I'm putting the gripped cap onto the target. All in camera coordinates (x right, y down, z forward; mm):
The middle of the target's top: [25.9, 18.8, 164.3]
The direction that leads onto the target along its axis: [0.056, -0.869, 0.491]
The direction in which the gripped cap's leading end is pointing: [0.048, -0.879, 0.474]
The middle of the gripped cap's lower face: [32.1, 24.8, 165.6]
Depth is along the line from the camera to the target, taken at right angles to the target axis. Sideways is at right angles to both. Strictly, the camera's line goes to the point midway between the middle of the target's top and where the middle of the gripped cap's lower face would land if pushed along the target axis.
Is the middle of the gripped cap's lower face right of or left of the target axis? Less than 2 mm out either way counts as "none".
Right
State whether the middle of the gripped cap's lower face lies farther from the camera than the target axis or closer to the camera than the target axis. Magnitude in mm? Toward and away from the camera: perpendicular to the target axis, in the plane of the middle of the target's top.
Farther, 5 mm
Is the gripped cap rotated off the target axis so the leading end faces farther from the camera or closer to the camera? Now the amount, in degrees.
Closer, 1 degree
